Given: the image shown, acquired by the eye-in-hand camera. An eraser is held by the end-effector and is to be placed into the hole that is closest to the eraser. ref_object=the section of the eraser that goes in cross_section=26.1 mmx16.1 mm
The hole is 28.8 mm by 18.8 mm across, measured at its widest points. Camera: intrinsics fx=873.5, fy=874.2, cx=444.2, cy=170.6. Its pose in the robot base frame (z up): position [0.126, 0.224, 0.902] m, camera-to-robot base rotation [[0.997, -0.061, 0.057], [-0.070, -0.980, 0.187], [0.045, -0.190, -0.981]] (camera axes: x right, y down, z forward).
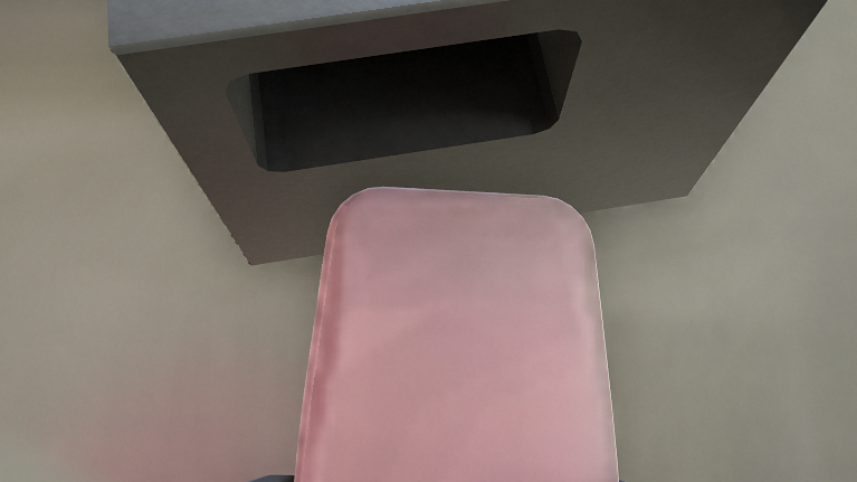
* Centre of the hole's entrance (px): [408, 107]
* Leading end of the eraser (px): [450, 202]
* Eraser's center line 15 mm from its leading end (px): [449, 372]
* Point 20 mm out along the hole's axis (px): [447, 332]
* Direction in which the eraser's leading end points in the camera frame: [0.01, -0.98, 0.22]
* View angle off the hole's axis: 62.6 degrees
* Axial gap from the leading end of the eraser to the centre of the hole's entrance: 7 mm
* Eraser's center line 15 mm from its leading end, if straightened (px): [481, 366]
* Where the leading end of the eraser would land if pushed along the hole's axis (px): [437, 133]

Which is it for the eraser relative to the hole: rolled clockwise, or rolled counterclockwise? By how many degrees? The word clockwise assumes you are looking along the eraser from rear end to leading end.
7.1 degrees clockwise

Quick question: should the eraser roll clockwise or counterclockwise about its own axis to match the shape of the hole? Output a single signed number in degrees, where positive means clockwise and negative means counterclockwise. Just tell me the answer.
-7.1

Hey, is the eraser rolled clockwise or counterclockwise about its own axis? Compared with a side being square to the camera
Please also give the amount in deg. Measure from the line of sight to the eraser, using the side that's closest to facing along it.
8.9 degrees clockwise

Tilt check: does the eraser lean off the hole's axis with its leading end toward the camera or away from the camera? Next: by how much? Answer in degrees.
10.2 degrees toward

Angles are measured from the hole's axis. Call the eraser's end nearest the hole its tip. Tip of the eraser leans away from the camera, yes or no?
No

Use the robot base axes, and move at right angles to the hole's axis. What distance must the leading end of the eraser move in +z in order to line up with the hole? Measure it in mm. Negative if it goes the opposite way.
+6

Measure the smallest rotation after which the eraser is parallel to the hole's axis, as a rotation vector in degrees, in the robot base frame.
[-11, 1, 10]

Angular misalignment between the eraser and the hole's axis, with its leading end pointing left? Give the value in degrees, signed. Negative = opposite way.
-10.7

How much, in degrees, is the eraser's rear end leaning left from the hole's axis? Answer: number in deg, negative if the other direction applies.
+10.7

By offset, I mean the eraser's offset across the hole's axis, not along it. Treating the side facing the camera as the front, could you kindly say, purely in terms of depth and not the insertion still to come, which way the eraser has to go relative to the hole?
Toward the front

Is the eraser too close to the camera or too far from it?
Too far

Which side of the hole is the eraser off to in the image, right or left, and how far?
Right, 2 mm

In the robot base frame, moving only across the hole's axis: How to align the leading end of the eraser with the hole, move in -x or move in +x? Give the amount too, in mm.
3 mm -x

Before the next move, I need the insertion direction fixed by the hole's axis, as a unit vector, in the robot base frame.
[-0.09, 0.97, -0.22]
